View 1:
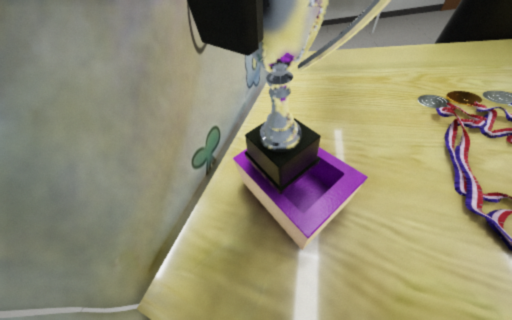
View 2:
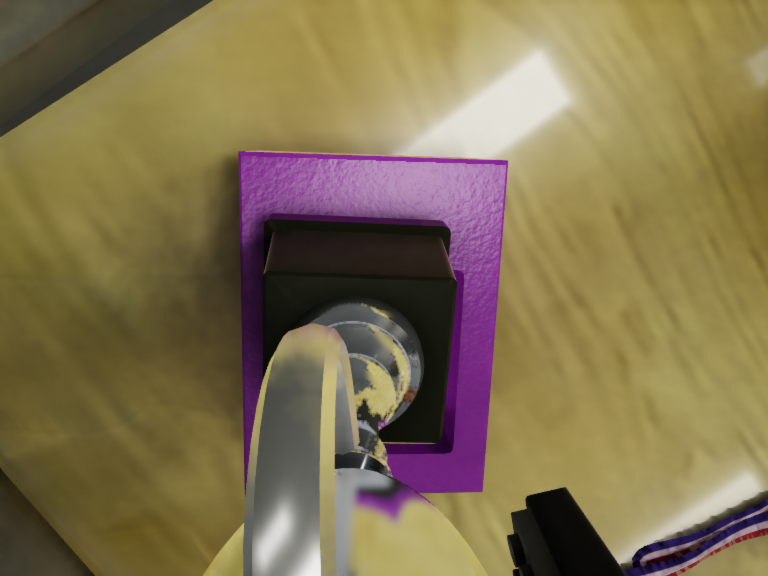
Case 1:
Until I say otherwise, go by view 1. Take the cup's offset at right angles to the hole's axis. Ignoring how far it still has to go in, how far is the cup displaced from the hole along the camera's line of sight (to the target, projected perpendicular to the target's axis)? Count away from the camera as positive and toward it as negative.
+9 mm
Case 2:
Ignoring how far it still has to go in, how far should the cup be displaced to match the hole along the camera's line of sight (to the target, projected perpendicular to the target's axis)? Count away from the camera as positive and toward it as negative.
-9 mm
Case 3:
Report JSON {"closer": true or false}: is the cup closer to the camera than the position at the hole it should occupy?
{"closer": false}
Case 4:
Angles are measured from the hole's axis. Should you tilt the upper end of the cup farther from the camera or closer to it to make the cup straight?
farther
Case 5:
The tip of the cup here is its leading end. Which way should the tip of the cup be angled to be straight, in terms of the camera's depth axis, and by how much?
Toward the camera, 4°
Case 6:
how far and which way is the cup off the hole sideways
17 mm left
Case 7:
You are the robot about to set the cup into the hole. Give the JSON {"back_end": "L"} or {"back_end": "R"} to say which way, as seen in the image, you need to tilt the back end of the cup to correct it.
{"back_end": "L"}
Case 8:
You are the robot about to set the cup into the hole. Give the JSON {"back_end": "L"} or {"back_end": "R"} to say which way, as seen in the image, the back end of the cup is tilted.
{"back_end": "R"}
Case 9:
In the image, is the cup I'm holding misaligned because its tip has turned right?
No
